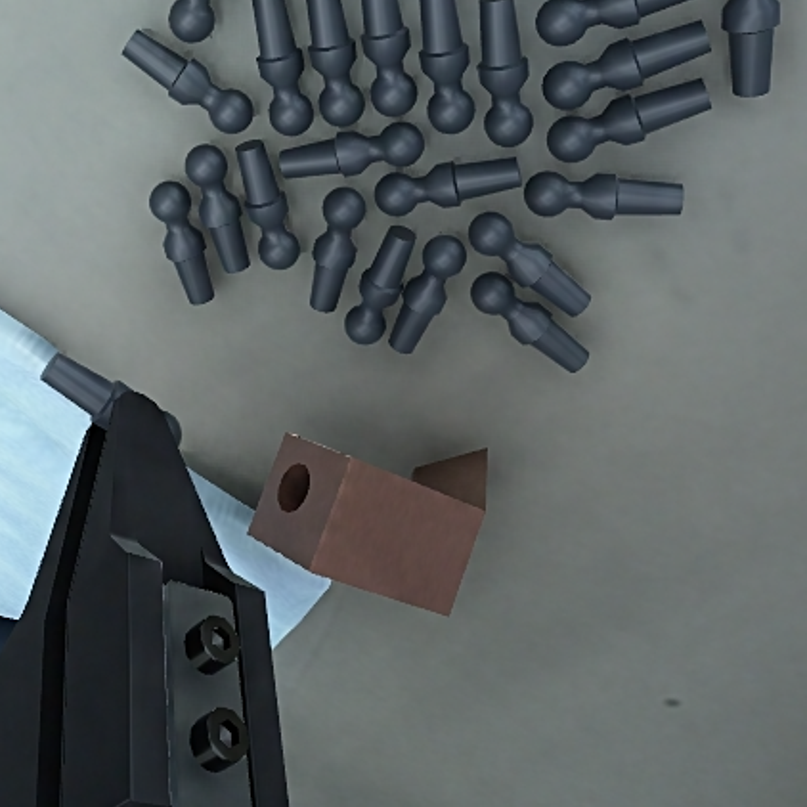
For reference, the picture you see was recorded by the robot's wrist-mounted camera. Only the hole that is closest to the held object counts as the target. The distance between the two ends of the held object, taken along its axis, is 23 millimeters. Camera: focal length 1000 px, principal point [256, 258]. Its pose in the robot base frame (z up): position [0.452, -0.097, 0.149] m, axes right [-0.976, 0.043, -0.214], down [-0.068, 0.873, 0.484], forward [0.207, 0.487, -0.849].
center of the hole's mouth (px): [293, 487]
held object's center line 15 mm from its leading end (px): [95, 394]
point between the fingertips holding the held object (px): [124, 397]
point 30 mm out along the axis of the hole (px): [140, 431]
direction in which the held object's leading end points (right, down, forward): [0.78, 0.56, 0.29]
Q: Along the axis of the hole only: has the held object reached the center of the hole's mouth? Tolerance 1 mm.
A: no
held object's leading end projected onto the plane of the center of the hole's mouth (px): [301, 492]
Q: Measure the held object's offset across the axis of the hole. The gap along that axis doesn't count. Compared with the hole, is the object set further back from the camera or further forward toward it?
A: Further forward
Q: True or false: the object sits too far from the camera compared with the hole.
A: False
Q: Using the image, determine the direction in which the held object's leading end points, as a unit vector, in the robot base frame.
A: [-0.74, 0.66, -0.14]
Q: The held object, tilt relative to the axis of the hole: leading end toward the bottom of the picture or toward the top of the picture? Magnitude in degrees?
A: 11.0° down
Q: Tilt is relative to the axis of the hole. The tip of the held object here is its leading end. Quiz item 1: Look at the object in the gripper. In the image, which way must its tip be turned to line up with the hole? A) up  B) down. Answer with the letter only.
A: A
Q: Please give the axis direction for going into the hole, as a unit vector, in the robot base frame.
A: [-0.69, 0.61, -0.39]
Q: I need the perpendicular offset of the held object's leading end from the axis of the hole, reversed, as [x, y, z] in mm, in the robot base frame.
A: [1.6, 0.7, -1.6]
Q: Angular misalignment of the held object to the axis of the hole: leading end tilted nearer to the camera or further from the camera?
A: nearer
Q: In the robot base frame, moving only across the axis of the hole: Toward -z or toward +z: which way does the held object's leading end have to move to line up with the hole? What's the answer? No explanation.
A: -z
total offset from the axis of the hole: 2.4 mm
